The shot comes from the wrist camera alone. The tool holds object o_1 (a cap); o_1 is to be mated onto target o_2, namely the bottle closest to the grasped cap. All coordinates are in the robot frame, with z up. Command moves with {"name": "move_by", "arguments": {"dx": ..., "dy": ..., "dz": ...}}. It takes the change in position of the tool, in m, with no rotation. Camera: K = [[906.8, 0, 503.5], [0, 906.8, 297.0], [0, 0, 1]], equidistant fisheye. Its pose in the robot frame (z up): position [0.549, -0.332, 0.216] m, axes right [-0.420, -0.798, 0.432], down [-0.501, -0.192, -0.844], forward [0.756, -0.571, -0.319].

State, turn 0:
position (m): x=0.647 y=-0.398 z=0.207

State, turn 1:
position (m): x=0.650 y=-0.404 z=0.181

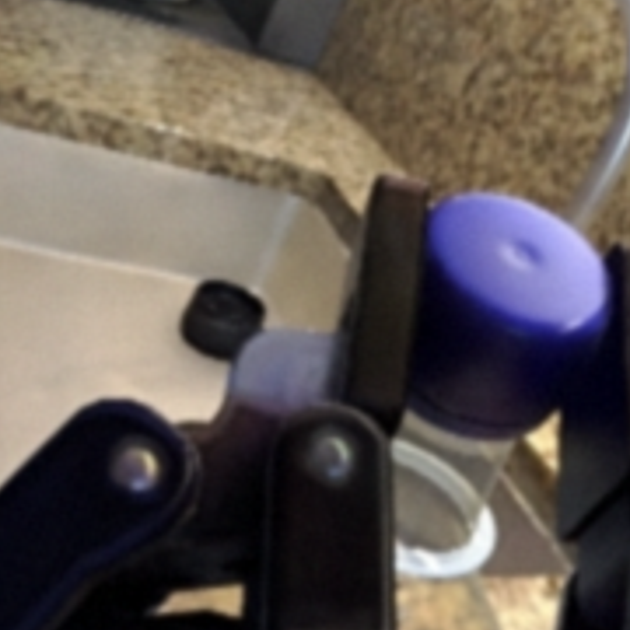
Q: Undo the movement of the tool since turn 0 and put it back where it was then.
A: {"name": "move_by", "arguments": {"dx": -0.003, "dy": 0.006, "dz": 0.026}}

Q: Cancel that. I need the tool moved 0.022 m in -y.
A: {"name": "move_by", "arguments": {"dx": 0.000, "dy": -0.022, "dz": 0.000}}

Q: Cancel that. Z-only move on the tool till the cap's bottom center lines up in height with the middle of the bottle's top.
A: {"name": "move_by", "arguments": {"dx": 0.000, "dy": 0.000, "dz": -0.008}}
